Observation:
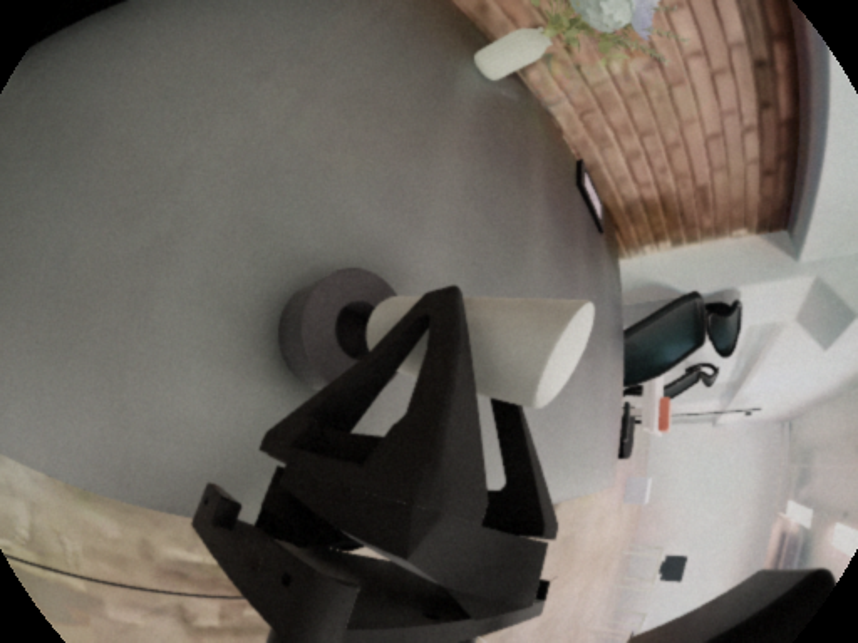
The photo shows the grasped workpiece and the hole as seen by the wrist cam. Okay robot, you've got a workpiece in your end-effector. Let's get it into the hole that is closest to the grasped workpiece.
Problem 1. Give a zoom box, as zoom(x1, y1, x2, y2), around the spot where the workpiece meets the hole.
zoom(200, 100, 670, 570)
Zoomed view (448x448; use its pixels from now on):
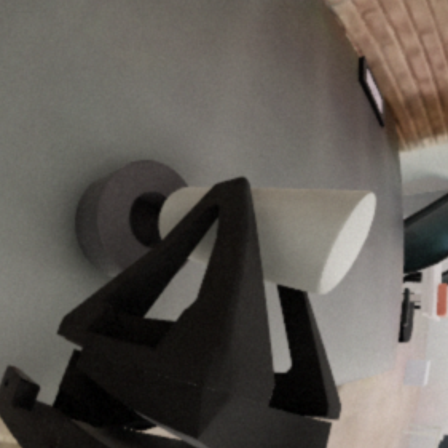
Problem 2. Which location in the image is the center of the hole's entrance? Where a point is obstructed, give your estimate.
[154, 219]
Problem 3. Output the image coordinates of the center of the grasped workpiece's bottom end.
[187, 222]
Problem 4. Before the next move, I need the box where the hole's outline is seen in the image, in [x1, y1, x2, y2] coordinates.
[129, 191, 176, 248]
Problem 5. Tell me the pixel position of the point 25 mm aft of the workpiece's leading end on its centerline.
[222, 227]
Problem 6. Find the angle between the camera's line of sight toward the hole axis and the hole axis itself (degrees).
34
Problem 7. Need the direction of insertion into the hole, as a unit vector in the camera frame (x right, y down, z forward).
[-0.71, 0.11, 0.70]
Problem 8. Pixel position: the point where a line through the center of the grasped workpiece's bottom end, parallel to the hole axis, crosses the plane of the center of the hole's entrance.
[141, 228]
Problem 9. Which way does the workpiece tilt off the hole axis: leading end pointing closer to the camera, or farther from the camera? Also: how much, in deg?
4 degrees farther
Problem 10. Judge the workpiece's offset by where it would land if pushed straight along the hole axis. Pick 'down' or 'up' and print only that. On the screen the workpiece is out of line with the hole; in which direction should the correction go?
up
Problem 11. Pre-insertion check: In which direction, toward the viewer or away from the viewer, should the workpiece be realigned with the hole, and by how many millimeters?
Away from the viewer, 10.1 mm
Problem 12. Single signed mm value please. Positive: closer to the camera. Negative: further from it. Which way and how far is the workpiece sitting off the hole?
10.1
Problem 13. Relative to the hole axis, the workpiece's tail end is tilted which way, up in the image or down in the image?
Down
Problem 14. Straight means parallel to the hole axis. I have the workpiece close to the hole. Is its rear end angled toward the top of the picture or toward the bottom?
Bottom
